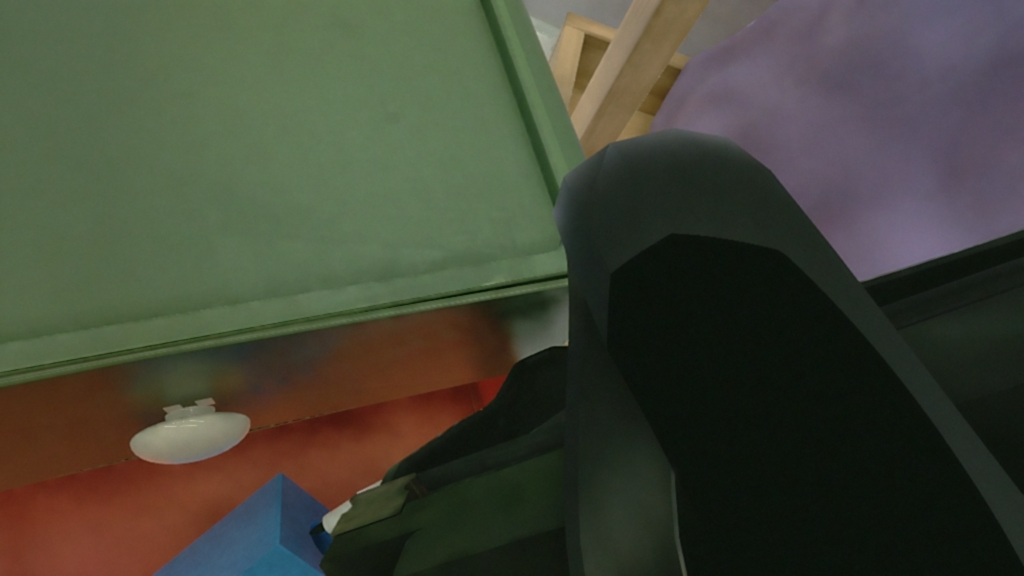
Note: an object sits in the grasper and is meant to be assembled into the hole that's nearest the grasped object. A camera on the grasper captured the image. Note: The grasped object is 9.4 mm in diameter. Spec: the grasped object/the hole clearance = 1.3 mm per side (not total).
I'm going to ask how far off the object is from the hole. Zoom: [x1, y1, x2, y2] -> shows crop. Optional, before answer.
[210, 426, 360, 576]
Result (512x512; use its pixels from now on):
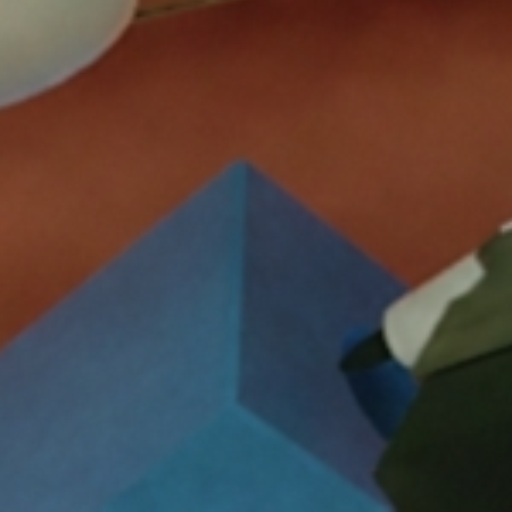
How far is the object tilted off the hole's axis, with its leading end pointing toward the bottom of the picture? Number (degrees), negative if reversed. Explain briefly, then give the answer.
Leading end at [342, 367]
10 mm back along its center line: [464, 305]
If it were straight, that would be at [453, 276]
The difference has a component of 29.0 px toward the bottom of the picture
At about 14.2 px/mm, that's 29.0 / 14.2 = 2.0 mm
Its back end leans asin(2.0 / 10) = 12° that way, so its leading end points toward the top of the picture
Final answer: -12
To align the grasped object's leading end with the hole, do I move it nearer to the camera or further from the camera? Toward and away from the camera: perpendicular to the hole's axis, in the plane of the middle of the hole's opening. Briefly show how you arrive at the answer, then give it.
Leading end at [342, 367], hole at [397, 395]
Gap along the axis ≈ 2.2 mm
Pushed straight in, it lands at [317, 387]
Its miss has a component of 60.4 px nearer to the camera
Scale that way ≈ 6.5 px/mm
Offset = 60.4 / 6.5 = 9.3 mm
Final answer: Further
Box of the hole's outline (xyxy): [341, 326, 451, 466]
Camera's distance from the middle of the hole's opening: 17.6 cm
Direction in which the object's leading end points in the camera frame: [-0.88, 0.46, 0.07]
